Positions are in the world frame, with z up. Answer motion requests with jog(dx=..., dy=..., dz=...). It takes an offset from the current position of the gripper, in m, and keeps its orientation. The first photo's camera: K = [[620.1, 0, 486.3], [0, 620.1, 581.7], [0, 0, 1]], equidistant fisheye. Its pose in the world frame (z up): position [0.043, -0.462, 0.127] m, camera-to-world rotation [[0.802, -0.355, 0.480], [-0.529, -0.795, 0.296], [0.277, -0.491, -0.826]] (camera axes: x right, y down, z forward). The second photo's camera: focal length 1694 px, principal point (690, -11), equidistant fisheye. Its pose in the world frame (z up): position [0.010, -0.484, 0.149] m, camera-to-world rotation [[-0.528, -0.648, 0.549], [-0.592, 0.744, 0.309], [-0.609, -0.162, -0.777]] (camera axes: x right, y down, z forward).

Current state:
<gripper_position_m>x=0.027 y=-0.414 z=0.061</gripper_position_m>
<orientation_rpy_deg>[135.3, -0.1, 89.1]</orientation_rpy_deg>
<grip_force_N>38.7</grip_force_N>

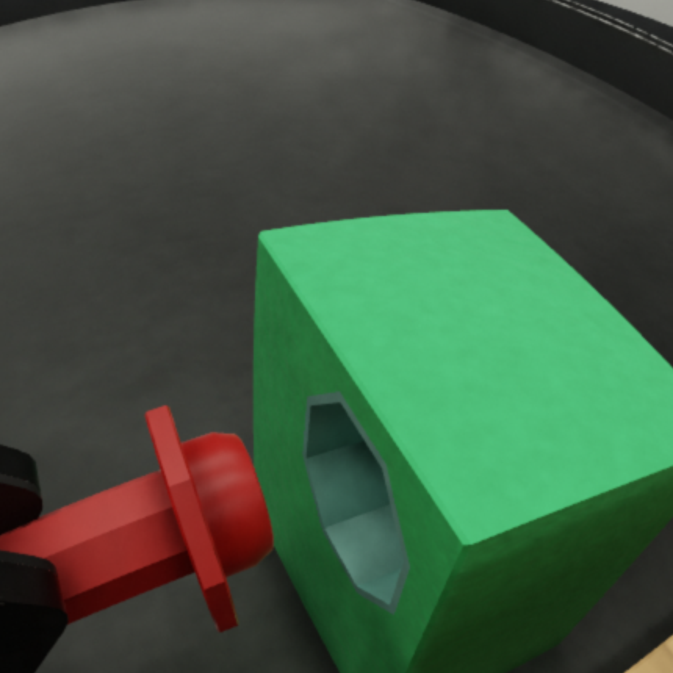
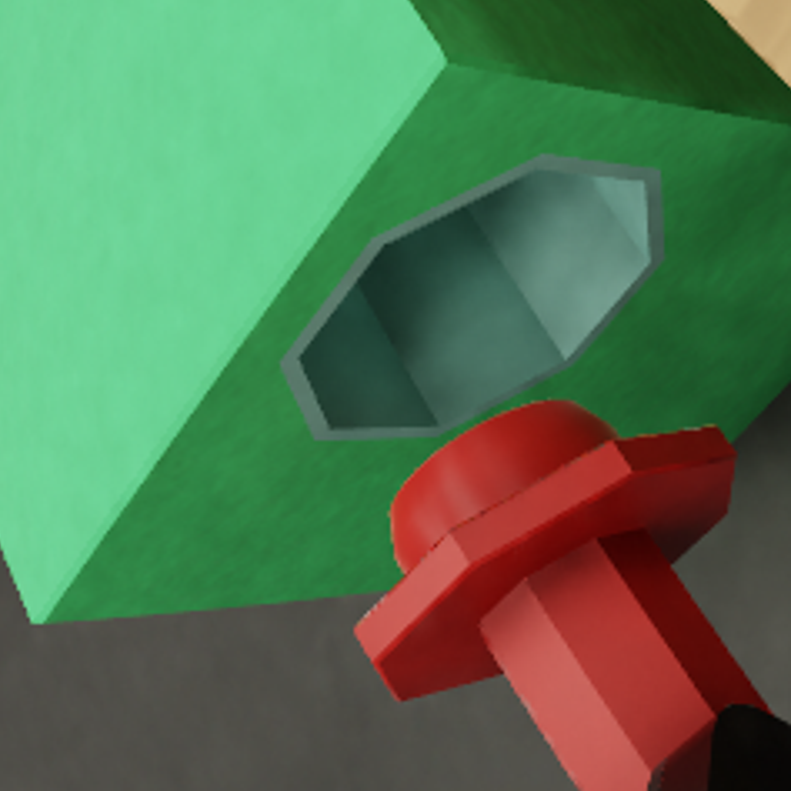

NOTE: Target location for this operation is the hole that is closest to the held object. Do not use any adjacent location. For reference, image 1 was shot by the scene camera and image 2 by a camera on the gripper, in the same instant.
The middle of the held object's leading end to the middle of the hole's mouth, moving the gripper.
jog(dx=0.014, dy=-0.001, dz=-0.009)
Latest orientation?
[135.3, -0.1, 89.1]
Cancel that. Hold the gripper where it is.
jog(dx=0.000, dy=0.000, dz=0.000)
